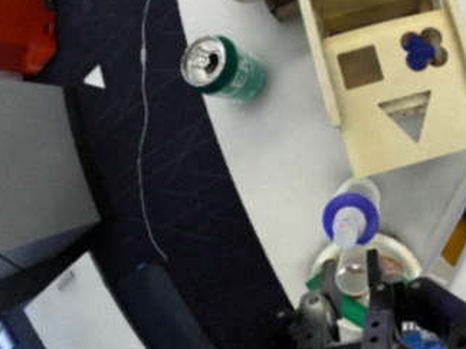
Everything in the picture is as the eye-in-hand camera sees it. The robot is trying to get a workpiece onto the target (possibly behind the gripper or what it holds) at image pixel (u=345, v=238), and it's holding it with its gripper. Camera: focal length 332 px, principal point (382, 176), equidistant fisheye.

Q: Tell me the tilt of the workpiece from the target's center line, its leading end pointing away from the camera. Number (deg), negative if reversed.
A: -2
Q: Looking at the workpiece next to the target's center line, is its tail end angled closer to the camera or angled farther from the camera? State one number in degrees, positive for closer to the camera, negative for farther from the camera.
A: -2
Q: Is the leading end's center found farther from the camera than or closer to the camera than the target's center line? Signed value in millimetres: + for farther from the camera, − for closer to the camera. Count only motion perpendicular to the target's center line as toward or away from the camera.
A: 7
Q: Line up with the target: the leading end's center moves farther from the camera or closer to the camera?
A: Closer
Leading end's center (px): (357, 260)
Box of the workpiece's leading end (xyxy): [340, 243, 374, 275]
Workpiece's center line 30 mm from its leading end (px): (353, 278)
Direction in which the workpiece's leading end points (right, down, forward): [0.00, -0.14, 0.99]
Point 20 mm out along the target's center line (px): (341, 246)
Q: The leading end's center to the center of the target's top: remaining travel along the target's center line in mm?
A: Unclear from this far: roughly 4 to 30 mm. A closer look would help.
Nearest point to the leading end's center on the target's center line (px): (342, 245)
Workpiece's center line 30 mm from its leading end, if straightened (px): (353, 277)
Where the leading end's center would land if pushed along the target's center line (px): (358, 251)
